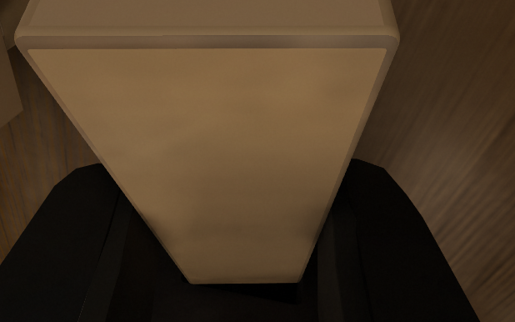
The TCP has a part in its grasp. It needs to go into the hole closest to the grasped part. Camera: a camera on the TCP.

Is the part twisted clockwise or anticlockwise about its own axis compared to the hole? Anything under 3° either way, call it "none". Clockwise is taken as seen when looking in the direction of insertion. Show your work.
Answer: Across its leading end, its midline runs from (191,259) to (298,257)
Matched to the hole, that would run from (193,248) to (298,268)
So it's rolled about 11° anticlockwise
Final answer: anticlockwise

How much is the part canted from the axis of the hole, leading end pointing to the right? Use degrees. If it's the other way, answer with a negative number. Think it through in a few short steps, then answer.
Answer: Leading end at (245,258)
50 mm back along its center line: (238,184)
If it were straight, that would be at (245,188)
The difference has a component of 7.4 px to the left
At about 5.79 px/mm, that's 7.4 / 5.79 = 1.3 mm
Its tail end leans asin(1.3 / 50) = 1° that way, so its leading end points to the right
Final answer: 1

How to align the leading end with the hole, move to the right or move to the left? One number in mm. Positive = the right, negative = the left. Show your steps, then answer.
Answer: Leading end at (245,258), hole at (246,261)
Gap along the axis ≈ 1.5 mm
Pushed straight in, it lands at (245,259)
Its miss has a component of 0.8 px to the left
Scale that way ≈ 3.52 px/mm
Offset = 0.8 / 3.52 = 0.2 mm
Final answer: 0.2

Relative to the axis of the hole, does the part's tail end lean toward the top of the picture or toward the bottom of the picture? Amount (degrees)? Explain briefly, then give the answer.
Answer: Leading end at (245,258)
50 mm back along its center line: (238,184)
If it were straight, that would be at (245,188)
The difference has a component of 3.9 px toward the top of the picture
At about 5.36 px/mm, that's 3.9 / 5.36 = 0.7 mm
Its tail end leans asin(0.7 / 50) = 1° that way, so its leading end points toward the bottom of the picture
Final answer: up, 1°
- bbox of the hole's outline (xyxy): [179, 221, 308, 305]
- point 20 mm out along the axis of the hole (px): (246,242)
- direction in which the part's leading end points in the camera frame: [-0.02, 0.52, 0.85]
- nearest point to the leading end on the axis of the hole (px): (246,260)
